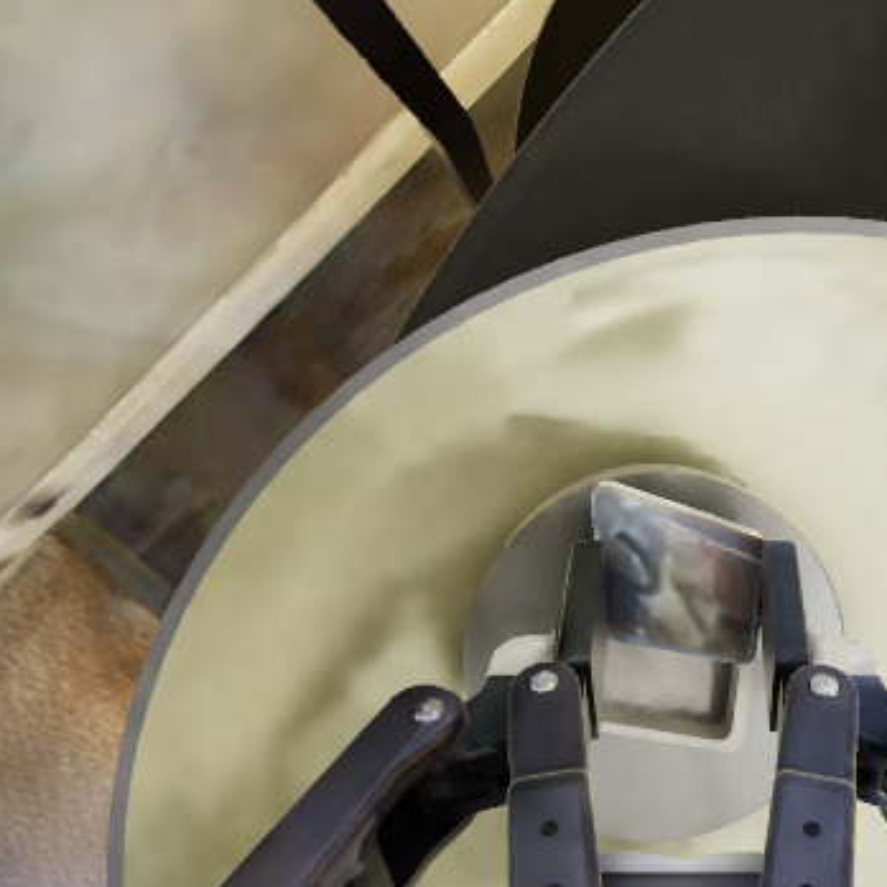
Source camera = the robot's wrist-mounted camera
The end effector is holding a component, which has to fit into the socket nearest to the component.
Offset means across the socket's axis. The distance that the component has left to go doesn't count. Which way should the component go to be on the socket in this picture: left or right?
left

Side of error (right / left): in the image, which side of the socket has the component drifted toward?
Right

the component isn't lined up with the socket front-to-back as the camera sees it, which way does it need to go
back, away from the camera

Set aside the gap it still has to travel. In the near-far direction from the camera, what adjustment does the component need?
Move it farther from the camera.

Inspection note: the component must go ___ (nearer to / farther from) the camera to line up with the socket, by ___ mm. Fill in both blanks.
Farther from, 25.3 mm
